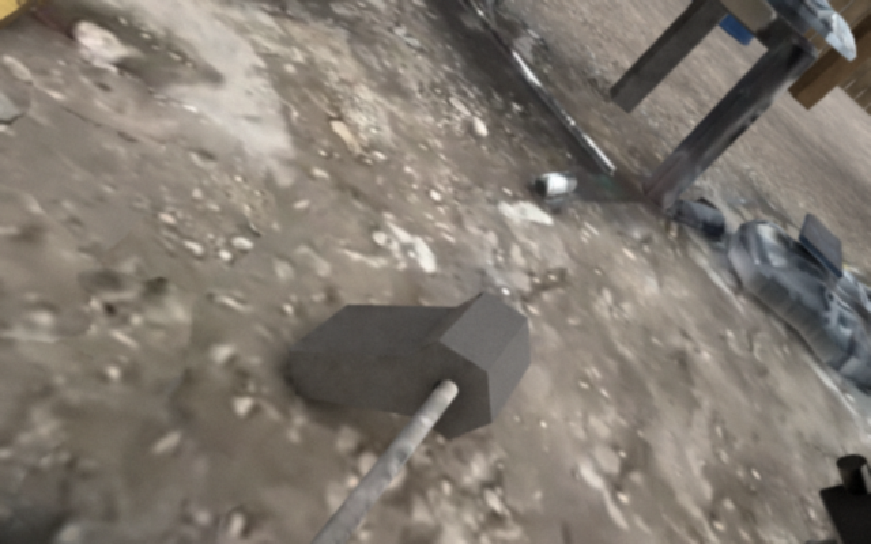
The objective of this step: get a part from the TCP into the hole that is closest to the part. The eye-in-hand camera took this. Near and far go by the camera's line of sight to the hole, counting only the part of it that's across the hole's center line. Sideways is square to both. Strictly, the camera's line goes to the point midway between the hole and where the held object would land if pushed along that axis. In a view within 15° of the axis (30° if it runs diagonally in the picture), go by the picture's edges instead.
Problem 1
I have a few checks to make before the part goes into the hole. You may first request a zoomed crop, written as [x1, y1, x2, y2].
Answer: [390, 320, 530, 460]
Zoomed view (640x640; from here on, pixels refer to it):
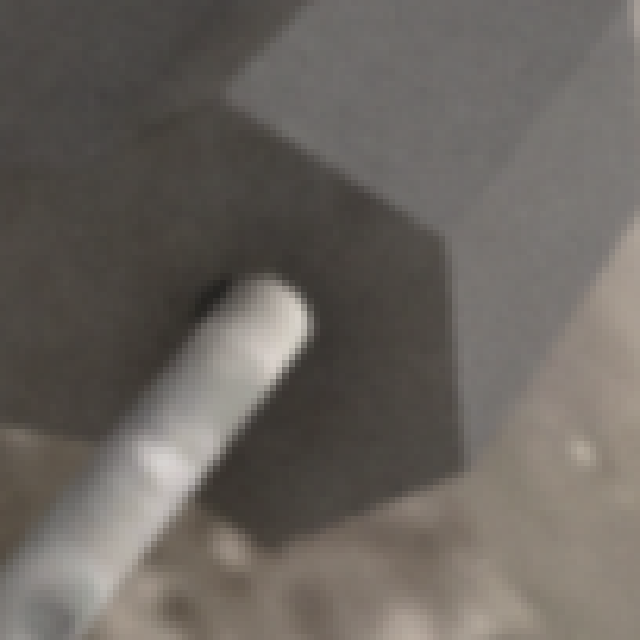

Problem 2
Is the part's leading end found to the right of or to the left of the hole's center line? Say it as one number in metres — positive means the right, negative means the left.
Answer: +0.0007

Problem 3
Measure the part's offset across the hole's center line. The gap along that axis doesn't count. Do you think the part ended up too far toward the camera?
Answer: Yes

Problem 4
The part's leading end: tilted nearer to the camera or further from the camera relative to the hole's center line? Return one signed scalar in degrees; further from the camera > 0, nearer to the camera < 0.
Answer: 0
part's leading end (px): (267, 316)
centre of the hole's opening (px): (246, 330)
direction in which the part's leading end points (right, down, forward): [0.39, -0.33, 0.86]

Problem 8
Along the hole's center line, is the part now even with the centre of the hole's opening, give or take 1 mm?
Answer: no
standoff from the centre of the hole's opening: 0.0032 m
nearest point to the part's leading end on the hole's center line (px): (232, 346)
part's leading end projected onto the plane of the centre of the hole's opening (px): (280, 300)
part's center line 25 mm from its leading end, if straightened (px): (155, 453)
